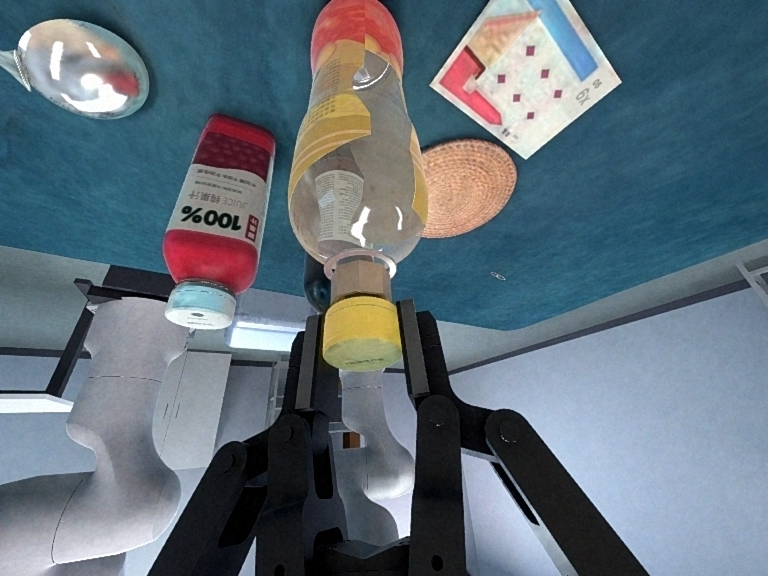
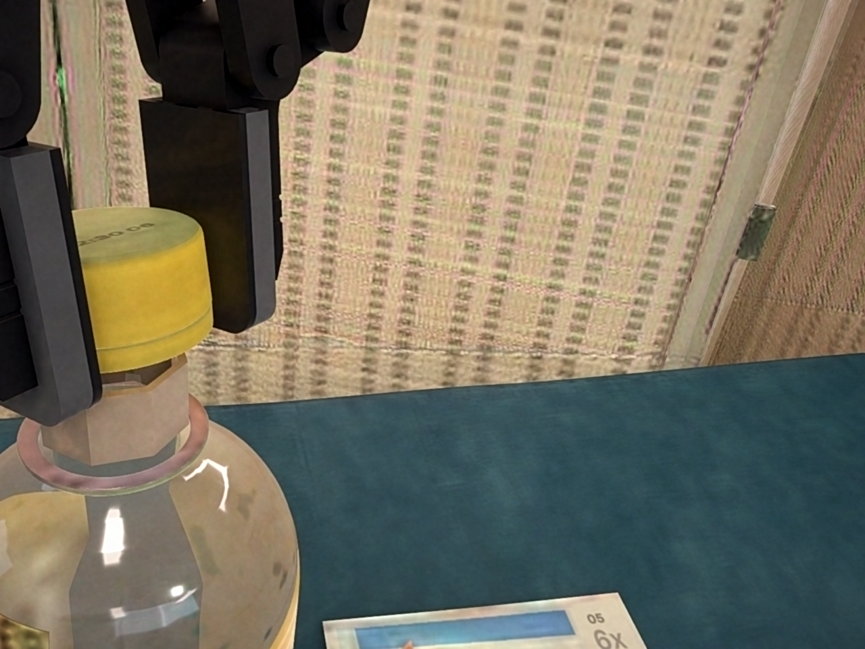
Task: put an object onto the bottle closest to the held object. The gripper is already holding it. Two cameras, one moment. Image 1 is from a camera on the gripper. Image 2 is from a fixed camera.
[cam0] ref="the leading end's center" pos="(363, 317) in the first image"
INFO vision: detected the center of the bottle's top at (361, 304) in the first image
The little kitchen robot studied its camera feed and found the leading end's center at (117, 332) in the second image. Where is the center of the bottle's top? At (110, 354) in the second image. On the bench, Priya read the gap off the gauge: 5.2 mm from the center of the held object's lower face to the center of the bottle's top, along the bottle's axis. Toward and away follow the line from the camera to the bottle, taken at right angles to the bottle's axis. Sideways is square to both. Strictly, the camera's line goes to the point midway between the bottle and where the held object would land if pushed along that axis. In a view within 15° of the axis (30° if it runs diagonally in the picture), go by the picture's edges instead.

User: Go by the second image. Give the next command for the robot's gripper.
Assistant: Swing the object's tail end 4° right and 9° toward the camera, pivoting on its leading end. Move the object 1 mm left and 1 mm away from the camera. Then slide it straight on.
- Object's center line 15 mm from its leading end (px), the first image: (363, 351)
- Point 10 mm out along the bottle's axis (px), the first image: (361, 327)
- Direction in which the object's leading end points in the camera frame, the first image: [-0.06, -0.79, 0.61]
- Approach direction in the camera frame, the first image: [-0.06, -0.89, 0.46]
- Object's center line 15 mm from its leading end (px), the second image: (103, 243)
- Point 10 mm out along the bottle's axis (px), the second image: (107, 302)
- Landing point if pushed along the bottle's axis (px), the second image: (119, 358)
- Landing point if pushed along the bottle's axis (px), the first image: (362, 306)
